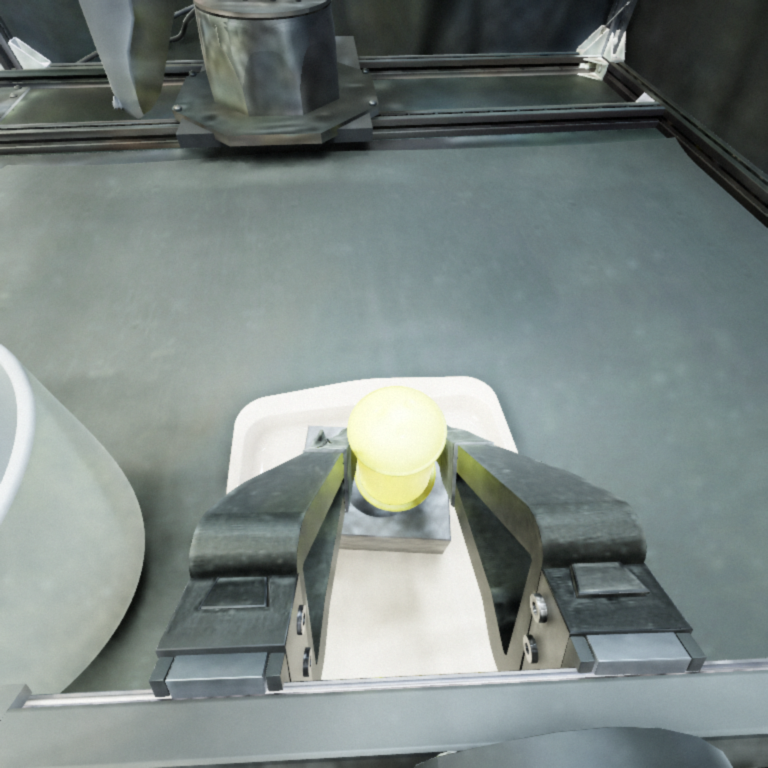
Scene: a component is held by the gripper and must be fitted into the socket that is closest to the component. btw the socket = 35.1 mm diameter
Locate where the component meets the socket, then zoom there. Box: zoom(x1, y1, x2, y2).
zoom(300, 380, 480, 560)
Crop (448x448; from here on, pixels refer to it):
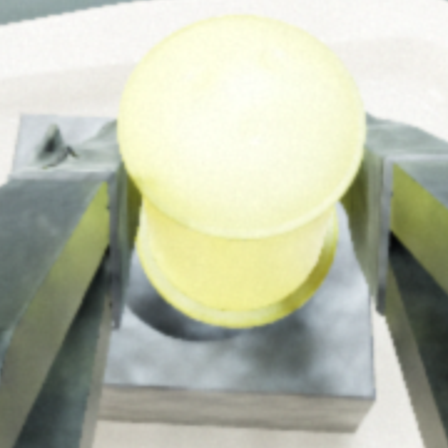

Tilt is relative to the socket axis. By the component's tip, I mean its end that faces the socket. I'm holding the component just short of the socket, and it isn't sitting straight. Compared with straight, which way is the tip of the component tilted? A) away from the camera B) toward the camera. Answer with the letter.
A

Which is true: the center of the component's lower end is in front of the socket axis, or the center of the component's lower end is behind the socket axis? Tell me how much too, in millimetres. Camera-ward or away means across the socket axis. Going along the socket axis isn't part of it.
in front, 1.8 mm

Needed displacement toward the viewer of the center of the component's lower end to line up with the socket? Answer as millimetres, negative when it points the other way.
-1.8

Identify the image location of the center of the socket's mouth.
(202, 244)

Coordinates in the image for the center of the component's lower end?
(236, 225)

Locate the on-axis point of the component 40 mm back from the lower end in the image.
(241, 122)

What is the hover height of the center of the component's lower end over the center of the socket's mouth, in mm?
14.2 mm

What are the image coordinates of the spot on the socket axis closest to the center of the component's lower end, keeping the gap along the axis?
(203, 213)

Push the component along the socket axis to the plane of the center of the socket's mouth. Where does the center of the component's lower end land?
(233, 256)

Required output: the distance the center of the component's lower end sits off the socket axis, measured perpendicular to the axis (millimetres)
5.9 mm
